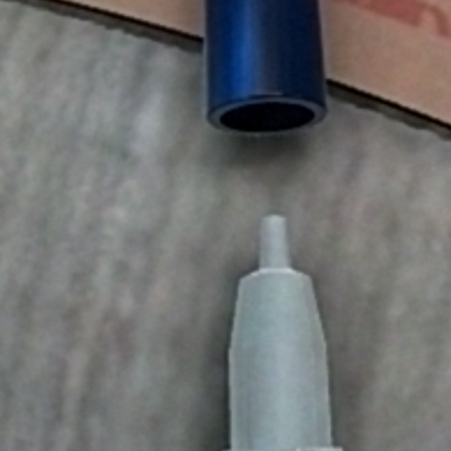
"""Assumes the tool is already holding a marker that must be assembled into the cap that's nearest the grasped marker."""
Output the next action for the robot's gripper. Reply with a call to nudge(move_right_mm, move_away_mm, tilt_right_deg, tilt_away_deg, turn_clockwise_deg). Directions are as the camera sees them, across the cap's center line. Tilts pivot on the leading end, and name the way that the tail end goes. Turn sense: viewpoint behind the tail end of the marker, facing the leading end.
nudge(-0.1, 2.3, 1, 5, 0)
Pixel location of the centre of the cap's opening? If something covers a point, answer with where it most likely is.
(267, 118)
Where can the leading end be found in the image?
(273, 219)
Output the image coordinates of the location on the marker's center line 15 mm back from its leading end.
(277, 348)
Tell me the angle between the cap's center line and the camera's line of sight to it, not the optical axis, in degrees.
71°
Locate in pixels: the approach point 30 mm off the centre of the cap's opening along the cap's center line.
(280, 365)
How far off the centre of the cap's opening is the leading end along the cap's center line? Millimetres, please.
13.1 mm
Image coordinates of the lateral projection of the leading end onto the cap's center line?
(272, 223)
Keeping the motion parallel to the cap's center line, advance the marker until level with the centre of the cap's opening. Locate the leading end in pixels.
(267, 111)
